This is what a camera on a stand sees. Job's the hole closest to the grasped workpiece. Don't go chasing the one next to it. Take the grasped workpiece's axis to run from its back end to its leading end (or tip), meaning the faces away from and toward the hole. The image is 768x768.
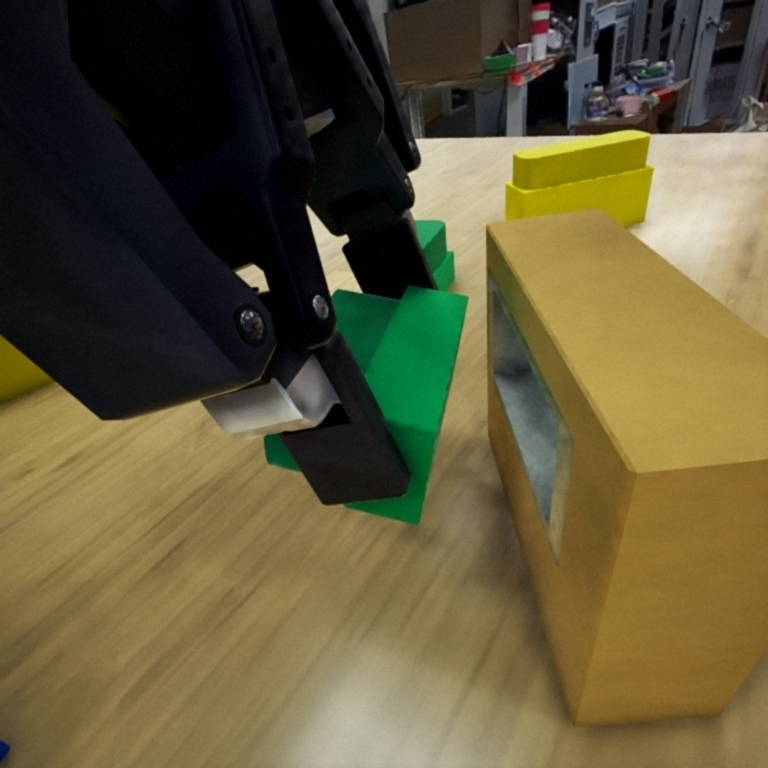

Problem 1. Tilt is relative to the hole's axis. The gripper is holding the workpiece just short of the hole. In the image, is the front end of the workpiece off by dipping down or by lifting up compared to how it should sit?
down
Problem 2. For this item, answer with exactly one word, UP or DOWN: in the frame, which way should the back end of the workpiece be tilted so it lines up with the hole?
DOWN
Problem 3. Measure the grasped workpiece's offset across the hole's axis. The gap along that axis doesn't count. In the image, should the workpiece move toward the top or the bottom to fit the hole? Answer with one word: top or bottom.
bottom
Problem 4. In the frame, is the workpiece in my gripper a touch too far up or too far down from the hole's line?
up
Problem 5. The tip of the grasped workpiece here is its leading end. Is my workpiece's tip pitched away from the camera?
No.
